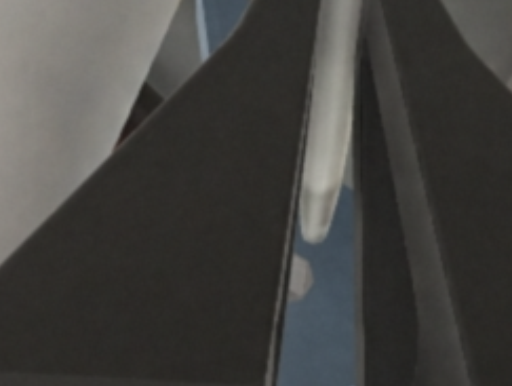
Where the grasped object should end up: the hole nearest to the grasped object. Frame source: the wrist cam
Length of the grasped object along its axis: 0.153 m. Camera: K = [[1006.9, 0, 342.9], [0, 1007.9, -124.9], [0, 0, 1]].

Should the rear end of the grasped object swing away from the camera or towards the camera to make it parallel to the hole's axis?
Towards
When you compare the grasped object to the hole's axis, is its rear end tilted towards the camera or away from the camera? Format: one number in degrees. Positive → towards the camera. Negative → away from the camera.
-8
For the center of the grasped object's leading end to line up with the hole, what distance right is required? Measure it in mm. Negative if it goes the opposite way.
-4
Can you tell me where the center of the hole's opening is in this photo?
(285, 276)
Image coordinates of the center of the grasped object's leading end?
(313, 235)
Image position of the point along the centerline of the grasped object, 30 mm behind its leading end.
(331, 84)
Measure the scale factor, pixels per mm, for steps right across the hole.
6.5
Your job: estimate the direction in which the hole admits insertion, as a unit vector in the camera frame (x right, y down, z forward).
[-0.08, 0.78, 0.62]
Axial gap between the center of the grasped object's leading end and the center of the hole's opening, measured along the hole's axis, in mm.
9 mm
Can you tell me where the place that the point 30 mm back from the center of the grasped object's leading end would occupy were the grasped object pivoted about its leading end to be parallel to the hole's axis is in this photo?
(327, 108)
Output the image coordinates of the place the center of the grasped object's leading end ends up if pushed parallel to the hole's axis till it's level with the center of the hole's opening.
(310, 268)
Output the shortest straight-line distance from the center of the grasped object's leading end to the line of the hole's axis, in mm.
4 mm
